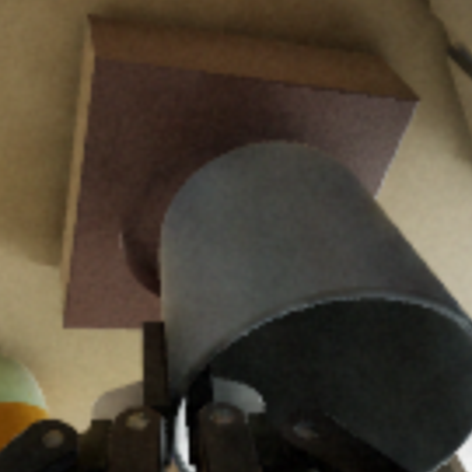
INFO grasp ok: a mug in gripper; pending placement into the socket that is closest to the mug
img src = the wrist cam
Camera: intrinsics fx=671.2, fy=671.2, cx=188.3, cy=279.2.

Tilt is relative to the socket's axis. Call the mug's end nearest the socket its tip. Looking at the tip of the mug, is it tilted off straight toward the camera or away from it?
Away
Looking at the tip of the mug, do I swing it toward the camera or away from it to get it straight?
Toward
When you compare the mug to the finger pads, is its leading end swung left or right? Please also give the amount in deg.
left, 3 deg
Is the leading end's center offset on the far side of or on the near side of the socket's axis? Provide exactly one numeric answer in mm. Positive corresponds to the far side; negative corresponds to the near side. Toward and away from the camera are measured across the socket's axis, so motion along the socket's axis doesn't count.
-8
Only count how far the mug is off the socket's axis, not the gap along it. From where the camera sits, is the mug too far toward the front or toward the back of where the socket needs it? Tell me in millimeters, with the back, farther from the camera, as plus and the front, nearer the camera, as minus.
-8 mm
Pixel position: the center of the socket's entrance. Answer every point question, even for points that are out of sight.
(225, 231)
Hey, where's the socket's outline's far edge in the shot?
(253, 299)
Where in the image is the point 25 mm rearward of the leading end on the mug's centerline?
(279, 277)
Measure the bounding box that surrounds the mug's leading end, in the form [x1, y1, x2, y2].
[160, 140, 367, 316]
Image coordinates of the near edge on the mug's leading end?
(233, 148)
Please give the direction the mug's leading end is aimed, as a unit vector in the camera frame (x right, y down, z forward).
[-0.11, -0.60, 0.79]
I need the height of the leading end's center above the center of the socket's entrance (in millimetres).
21 mm
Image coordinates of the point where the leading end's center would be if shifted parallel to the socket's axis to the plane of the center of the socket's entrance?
(250, 203)
